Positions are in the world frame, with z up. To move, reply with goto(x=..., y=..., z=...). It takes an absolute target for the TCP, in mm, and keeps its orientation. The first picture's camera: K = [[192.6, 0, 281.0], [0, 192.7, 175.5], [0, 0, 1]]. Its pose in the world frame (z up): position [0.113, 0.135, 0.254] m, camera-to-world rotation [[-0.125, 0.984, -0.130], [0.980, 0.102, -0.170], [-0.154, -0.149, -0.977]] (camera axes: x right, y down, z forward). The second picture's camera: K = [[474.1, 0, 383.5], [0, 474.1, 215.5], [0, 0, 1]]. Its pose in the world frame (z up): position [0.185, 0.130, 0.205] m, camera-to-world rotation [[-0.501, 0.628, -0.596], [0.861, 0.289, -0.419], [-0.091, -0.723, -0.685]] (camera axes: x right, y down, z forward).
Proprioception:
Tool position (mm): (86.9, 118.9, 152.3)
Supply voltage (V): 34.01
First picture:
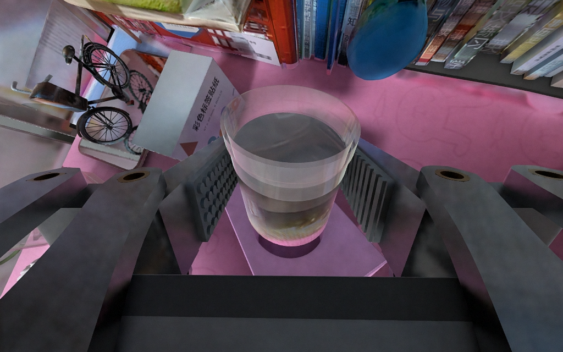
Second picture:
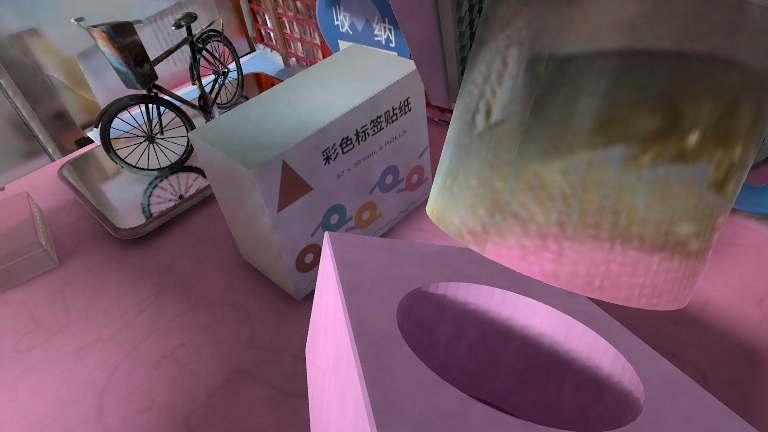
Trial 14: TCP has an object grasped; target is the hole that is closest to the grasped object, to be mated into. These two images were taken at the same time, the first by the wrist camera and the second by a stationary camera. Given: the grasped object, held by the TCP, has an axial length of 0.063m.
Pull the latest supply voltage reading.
34.01 V
